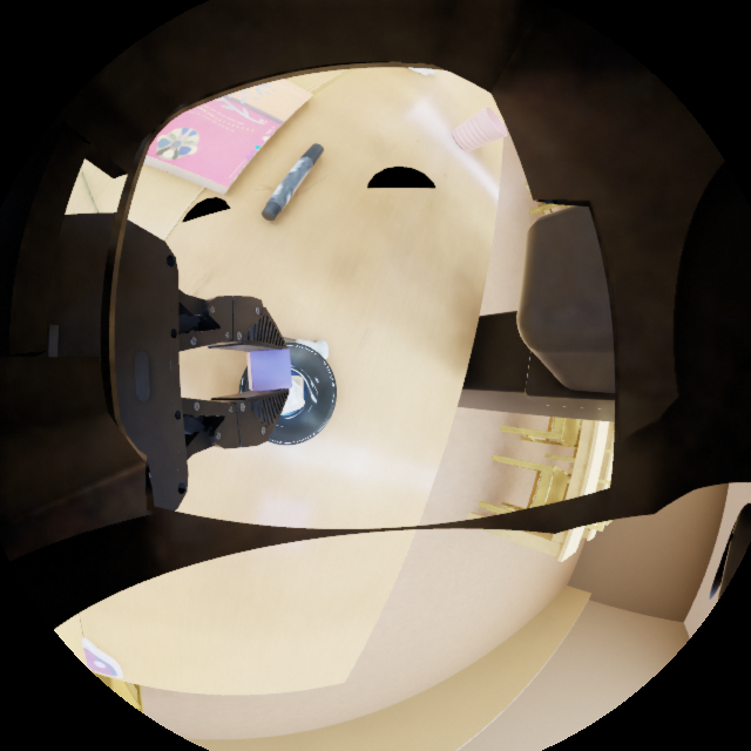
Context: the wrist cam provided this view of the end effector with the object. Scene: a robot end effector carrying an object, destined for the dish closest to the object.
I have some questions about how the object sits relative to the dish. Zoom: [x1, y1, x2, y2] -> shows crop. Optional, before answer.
[180, 230, 410, 460]
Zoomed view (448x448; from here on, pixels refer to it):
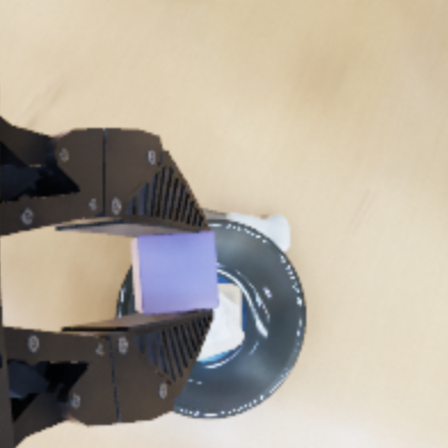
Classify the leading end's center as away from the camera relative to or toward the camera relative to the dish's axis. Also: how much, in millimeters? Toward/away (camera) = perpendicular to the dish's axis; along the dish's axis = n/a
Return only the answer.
Toward, 31.1 mm
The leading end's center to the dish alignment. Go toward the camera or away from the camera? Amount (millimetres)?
Away, 31.1 mm
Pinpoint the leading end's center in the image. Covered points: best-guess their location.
(167, 273)
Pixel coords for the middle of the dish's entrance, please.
(217, 320)
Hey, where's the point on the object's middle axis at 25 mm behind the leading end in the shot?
(177, 272)
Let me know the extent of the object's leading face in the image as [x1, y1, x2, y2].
[130, 236, 204, 311]
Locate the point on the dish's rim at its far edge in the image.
(298, 329)
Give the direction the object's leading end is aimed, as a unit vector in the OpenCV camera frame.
[-0.51, -0.01, 0.86]
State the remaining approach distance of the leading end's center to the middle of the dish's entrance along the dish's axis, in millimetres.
Can't tell exactly at this size: probably 5 to 31 mm. A closer look would settle it.
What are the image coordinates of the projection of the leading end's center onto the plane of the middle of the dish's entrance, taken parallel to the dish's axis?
(157, 273)
